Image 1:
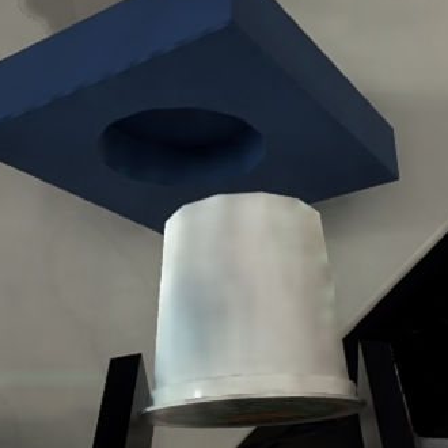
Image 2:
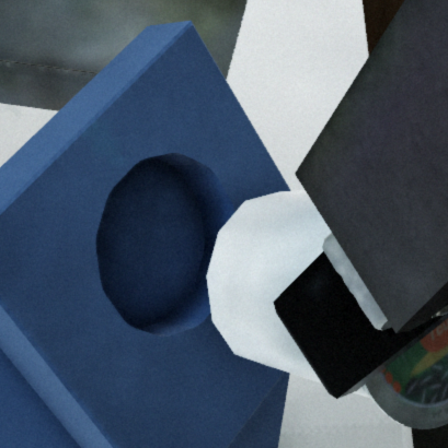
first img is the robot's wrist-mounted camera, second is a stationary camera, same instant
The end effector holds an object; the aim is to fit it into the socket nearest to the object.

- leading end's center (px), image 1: [243, 222]
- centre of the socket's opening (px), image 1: [182, 151]
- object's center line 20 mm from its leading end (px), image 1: [247, 302]
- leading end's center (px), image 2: [268, 278]
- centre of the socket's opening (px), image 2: [170, 244]
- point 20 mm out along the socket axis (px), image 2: [233, 250]
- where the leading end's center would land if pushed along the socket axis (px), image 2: [221, 273]
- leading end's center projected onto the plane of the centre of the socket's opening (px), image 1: [241, 166]
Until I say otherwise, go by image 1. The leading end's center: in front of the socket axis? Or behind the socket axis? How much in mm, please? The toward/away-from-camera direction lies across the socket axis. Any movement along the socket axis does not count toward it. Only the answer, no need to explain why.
9 mm behind
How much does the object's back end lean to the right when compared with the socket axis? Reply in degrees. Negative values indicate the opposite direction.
0
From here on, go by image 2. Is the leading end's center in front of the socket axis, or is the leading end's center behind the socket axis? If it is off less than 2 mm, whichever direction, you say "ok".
behind
